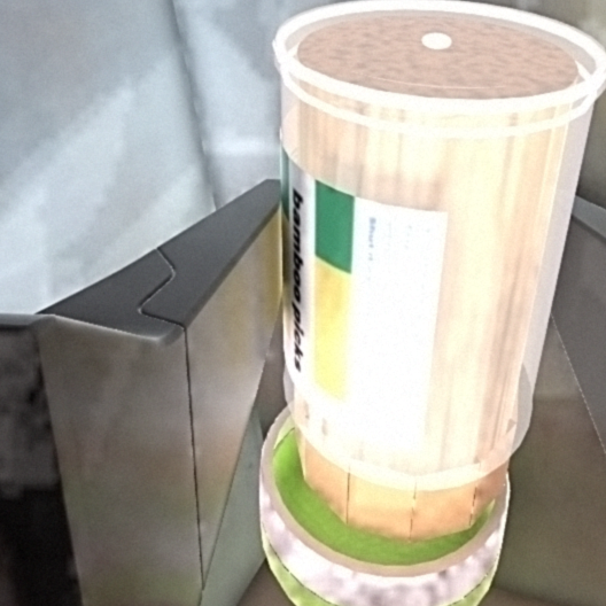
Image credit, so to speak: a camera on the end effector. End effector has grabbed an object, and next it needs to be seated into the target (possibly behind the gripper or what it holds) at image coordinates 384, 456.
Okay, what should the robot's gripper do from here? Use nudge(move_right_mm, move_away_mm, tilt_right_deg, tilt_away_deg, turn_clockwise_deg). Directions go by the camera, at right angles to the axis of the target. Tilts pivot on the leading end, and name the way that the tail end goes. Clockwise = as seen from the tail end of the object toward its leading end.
nudge(-2.6, -2.9, 0, 8, 0)
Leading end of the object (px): [400, 433]
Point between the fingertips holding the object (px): [400, 212]
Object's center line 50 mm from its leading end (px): [421, 205]
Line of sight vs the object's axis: 39°
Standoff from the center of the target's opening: 3.0 mm
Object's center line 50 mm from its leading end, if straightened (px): [423, 186]
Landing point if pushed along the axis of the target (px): [399, 446]
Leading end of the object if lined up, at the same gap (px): [385, 443]
